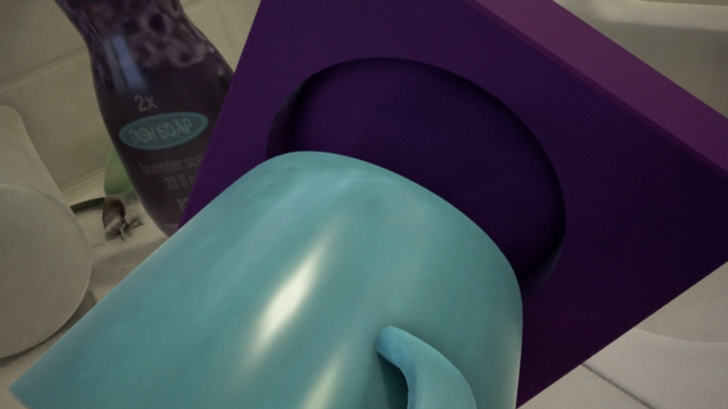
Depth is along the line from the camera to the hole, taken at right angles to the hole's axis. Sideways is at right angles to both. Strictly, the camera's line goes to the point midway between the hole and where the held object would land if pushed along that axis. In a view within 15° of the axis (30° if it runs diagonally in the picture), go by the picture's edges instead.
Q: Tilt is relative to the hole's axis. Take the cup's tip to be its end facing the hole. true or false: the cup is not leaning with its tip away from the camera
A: true

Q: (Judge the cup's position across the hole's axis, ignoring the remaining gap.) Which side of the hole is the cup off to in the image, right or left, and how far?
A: Right, 1 mm

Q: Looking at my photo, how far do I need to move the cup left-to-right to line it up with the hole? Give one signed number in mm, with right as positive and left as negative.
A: -1 mm

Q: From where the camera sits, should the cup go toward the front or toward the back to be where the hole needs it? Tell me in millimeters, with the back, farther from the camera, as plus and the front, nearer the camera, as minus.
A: +3 mm

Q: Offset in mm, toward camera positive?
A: 3 mm
